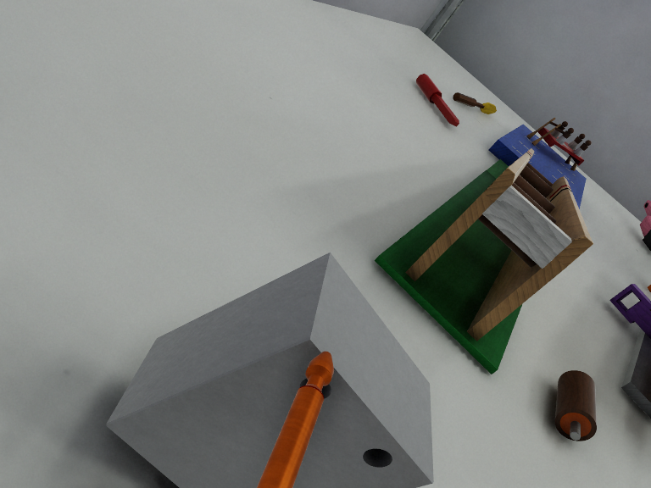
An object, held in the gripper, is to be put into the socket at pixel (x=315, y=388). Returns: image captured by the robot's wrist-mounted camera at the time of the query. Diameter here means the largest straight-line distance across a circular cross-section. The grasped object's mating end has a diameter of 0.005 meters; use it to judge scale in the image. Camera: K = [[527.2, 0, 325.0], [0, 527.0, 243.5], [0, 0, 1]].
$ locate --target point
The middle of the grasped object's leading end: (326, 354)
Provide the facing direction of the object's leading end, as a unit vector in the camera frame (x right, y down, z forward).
[0.25, -0.47, 0.85]

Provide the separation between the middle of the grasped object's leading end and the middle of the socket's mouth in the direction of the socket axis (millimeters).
1.6

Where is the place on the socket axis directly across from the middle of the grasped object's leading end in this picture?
(314, 394)

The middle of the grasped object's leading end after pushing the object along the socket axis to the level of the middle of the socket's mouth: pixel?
(327, 348)

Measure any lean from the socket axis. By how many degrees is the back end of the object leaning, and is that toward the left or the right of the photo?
7°, toward the left.

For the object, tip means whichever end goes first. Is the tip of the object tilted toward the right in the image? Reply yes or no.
yes

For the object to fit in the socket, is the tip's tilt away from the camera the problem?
Yes

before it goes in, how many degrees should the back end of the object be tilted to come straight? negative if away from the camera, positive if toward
-3°

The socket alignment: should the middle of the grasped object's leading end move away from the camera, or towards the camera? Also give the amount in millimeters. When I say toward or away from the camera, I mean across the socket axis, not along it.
12.1 mm away
